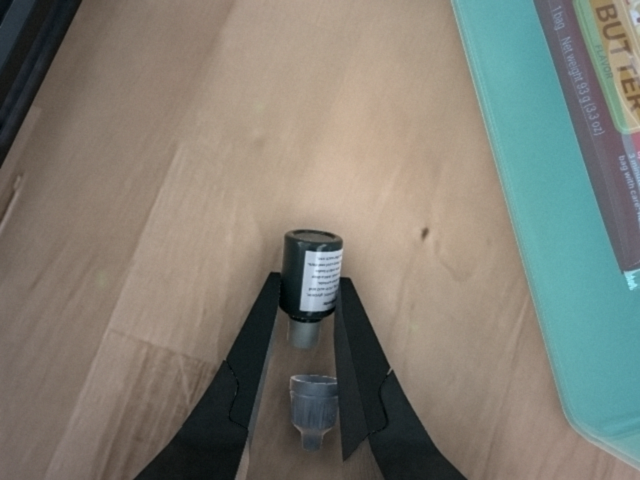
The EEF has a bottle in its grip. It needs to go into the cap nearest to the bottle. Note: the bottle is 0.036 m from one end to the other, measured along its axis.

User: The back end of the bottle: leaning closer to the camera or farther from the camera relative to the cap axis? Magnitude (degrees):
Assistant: closer, 22 deg

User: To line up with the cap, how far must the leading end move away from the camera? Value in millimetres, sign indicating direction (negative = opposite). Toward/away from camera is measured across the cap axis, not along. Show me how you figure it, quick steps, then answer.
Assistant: Leading end at (303, 340), cap at (316, 379)
Gap along the axis ≈ 12.1 mm
Pushed straight in, it lands at (300, 378)
Its miss has a component of 0.0 px closer to the camera
Scale that way ≈ 0.5 px/mm
Offset = 0.0 / 0.5 = 0.0 mm
Answer: 0.0
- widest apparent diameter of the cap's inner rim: 44 px
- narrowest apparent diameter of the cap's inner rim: 7 px
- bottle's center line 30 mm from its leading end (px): (312, 253)
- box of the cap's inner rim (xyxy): [294, 375, 338, 383]
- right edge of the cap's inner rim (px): (338, 381)
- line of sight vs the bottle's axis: 63 deg
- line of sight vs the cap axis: 81 deg
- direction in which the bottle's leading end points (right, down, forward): [-0.10, 0.96, 0.24]
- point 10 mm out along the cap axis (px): (319, 348)
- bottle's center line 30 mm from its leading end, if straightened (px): (310, 250)
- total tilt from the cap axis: 22 deg
